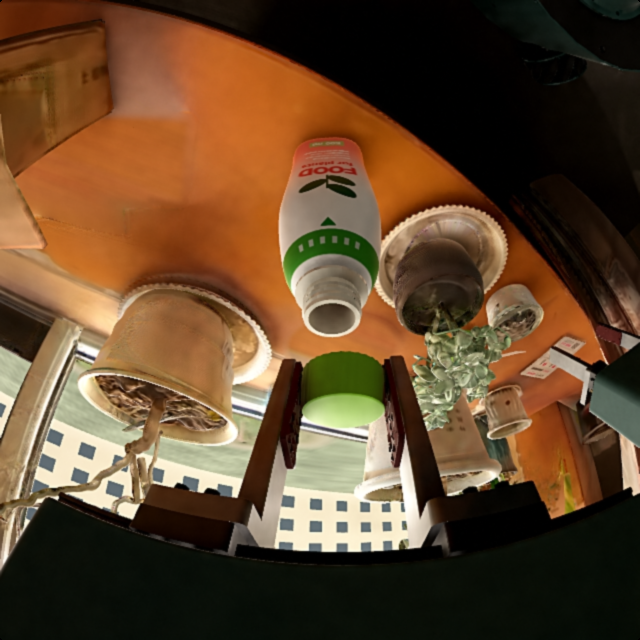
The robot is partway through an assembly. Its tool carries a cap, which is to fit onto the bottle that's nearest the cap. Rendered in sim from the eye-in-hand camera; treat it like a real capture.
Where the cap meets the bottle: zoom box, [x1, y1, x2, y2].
[260, 270, 460, 470]
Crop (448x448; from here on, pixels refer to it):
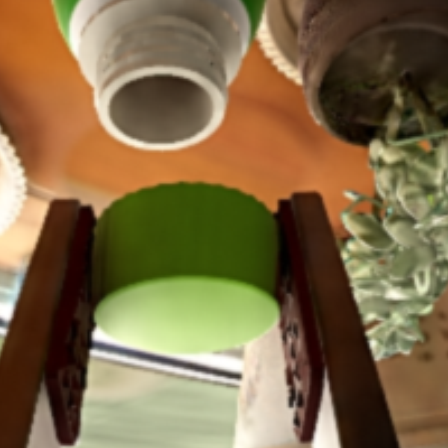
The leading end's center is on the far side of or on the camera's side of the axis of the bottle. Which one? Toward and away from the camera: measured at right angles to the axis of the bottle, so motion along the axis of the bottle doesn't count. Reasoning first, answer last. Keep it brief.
Leading end at (185, 235), bottle at (161, 111)
Gap along the axis ≈ 27.1 mm
Pushed straight on, it lands at (181, 115)
Its miss has a component of 5.4 px away from the camera
Scale that way ≈ 3.36 px/mm
Offset = 5.4 / 3.36 = 1.6 mm
Answer: Far side
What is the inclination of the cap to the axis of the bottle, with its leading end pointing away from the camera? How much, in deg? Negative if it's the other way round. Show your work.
If it were straight, the cap would be seen about 59° from end-on
It's seen about 58° from end-on
Its back end leans 59 - 58 = 1° towards the camera, so its leading end points away from the camera
Answer: 1
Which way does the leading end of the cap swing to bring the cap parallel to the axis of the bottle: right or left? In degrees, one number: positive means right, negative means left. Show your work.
Leading end at (185, 235)
10 mm back along its center line: (186, 286)
If it were straight, that would be at (187, 287)
The difference has a component of 0.5 px left
At about 6.09 px/mm, that's 0.5 / 6.09 = 0.1 mm
Its back end leans asin(0.1 / 10) = 1° that way, so its leading end points right
Answer: -1
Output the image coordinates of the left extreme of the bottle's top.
(97, 112)
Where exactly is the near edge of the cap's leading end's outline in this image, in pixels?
(185, 181)
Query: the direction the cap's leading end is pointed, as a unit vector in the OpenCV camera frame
[0.02, -0.74, 0.67]
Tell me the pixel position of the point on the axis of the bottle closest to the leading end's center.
(162, 231)
